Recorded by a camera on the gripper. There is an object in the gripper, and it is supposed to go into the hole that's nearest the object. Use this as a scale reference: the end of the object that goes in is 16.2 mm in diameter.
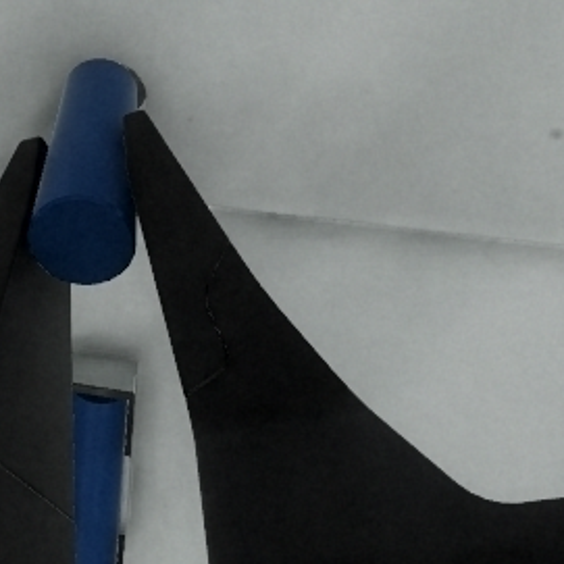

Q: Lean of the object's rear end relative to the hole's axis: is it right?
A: yes
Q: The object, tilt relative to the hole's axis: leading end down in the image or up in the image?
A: up
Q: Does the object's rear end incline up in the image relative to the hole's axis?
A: no
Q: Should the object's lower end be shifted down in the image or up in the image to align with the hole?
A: down
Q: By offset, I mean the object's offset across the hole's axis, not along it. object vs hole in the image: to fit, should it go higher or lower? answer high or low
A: low
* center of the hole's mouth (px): [110, 97]
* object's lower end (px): [100, 90]
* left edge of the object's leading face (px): [64, 90]
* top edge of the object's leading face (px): [100, 57]
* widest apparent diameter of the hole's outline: 72 px
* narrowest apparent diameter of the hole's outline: 68 px
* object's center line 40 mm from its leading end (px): [85, 200]
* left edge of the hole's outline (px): [75, 96]
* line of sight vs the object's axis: 26°
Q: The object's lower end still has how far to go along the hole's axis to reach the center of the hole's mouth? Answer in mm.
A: Hard to tell when looking along the axis: about 1 to 17 mm. A look from the side would help.
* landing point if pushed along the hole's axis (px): [104, 83]
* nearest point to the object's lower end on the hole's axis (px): [107, 105]
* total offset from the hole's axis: 4 mm
